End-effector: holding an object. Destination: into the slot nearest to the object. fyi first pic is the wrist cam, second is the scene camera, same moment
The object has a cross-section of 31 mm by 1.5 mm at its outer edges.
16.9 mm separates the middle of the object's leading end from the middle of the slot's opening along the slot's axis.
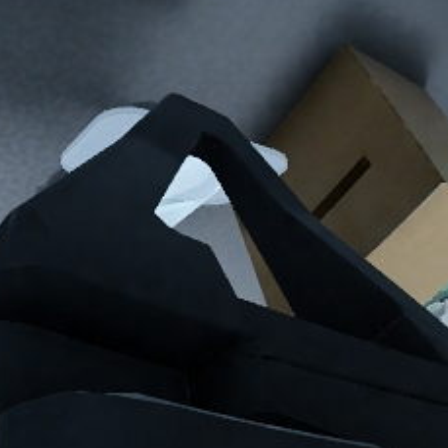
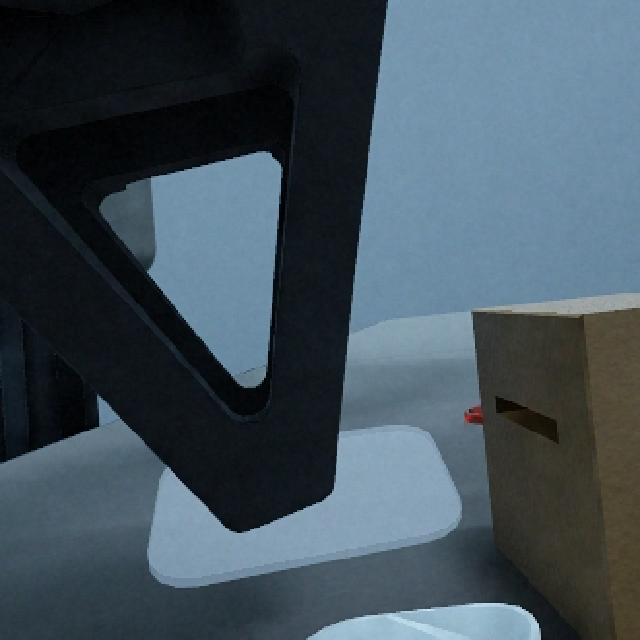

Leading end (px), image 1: (256, 185)
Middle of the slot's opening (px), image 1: (325, 206)
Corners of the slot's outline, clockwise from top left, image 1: (364, 154), (371, 165), (287, 253), (283, 242)
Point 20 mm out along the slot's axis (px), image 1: (265, 187)
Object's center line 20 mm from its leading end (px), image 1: (188, 166)
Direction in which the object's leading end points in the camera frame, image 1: [0.88, 0.21, 0.43]
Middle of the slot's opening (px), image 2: (523, 416)
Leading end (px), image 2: (446, 470)
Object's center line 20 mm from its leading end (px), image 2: (331, 489)
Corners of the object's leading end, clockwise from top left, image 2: (428, 428), (467, 513), (466, 521), (428, 434)
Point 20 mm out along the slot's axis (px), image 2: (420, 433)
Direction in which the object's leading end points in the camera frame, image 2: [0.95, -0.06, 0.31]
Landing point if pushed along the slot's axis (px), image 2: (535, 454)
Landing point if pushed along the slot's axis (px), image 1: (305, 200)
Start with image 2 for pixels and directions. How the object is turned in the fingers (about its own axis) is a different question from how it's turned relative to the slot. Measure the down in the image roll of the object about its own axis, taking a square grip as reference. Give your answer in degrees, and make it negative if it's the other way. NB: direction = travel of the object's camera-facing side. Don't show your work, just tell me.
22
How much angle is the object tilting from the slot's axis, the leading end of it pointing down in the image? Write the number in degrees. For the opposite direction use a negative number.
1
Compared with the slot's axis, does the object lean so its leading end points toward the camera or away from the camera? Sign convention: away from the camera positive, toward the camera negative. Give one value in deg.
1
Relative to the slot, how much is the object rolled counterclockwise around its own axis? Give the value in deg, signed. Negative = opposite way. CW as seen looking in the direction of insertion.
-23
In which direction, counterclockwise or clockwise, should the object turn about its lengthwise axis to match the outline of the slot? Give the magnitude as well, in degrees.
23° counterclockwise
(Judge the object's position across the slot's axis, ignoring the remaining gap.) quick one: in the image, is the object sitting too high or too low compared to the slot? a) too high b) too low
b
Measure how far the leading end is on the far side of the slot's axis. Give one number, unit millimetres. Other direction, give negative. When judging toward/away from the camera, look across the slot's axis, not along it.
-3
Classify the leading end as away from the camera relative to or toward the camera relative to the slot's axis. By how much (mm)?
3 mm toward
